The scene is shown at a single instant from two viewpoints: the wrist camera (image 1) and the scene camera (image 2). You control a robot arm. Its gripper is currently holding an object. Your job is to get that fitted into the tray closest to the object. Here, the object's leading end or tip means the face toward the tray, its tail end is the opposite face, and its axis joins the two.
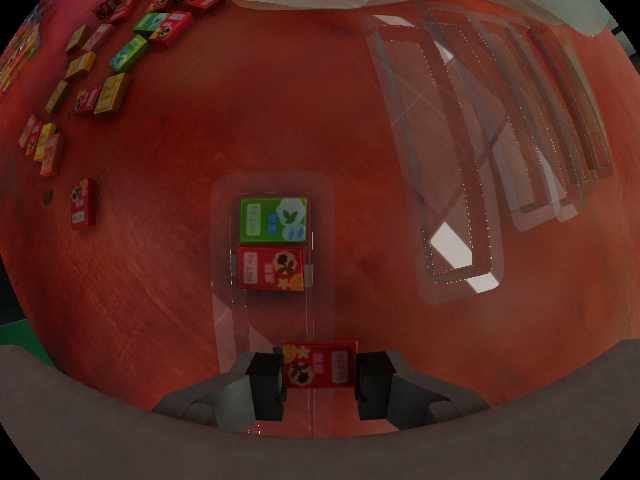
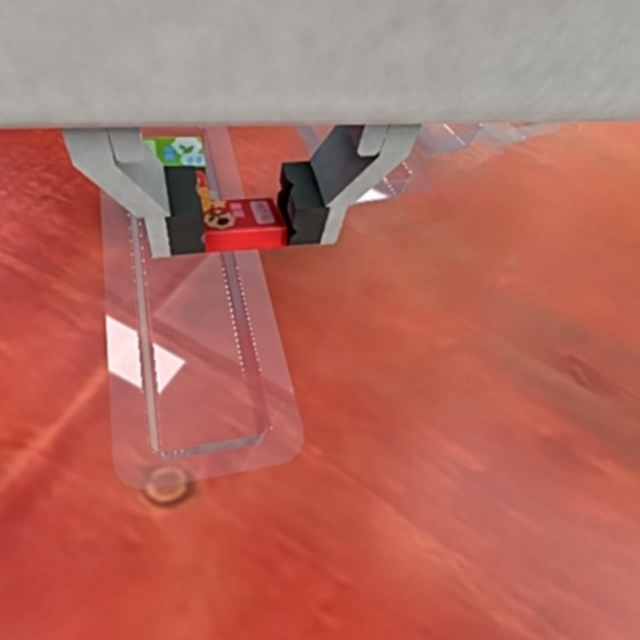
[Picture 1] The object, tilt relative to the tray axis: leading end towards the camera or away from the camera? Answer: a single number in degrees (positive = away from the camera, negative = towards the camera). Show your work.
If it were straight, the object would be seen about 28° from end-on
It's seen about 18° from end-on
Its tail end leans 28 - 18 = 10° towards the camera, so its leading end points away from the camera
Answer: 10
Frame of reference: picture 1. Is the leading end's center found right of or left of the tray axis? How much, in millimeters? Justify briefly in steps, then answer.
Leading end at [321, 362], tray at [274, 358]
Gap along the axis ≈ 5.4 mm
Pushed straight in, it lands at [321, 355]
Its miss has a component of 46.5 px right
Scale that way ≈ 2.68 px/mm
Offset = 46.5 / 2.68 = 17.4 mm
Answer: right, 17.4 mm
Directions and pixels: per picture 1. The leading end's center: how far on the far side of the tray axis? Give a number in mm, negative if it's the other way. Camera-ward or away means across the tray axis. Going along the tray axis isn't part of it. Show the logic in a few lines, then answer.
Picture 1: leading end at [321, 362], tray at [274, 358]
Picture 2: leading end at [242, 233], tray at [184, 252]
Let g be the gap along the axis, d the offset away from picture 1's camera, and s the offset to the right in picture 1
s ≈ 17.3 mm
In picture 1 it looks -3.3 mm out along the axis: 0.47 g + 0.87 d - 0.16 s = -3.3
In picture 2 it looks 5.2 mm out along the axis: 0.68 g - 0.73 d - 0.06 s = 5.2
Solving: g = 5.4 mm, d = -3.5 mm
Answer: -3.5
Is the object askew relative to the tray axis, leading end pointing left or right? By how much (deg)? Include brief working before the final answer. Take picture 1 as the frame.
Leading end at [321, 362]
10 mm back along its center line: [322, 371]
If it were straight, that would be at [323, 376]
The difference has a component of 1.3 px left
At about 3.15 px/mm, that's 1.3 / 3.15 = 0.4 mm
Its tail end leans asin(0.4 / 10) = 2° that way, so its leading end points right
Answer: right, 2°
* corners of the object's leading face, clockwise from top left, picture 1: [284, 339], [358, 338], [357, 383], [285, 383]
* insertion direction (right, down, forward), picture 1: [-0.03, 0.00, 1.00]
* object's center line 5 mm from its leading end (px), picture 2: [242, 219]
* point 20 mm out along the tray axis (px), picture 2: [180, 200]
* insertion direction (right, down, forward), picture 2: [-0.18, 0.51, 0.84]
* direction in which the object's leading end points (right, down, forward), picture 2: [-0.12, 0.64, 0.76]
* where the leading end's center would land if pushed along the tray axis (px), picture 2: [241, 246]
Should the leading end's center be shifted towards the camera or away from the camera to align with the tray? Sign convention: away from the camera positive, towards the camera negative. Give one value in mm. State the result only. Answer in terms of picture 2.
-3.7
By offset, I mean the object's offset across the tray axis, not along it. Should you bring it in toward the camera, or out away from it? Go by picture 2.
In toward the camera
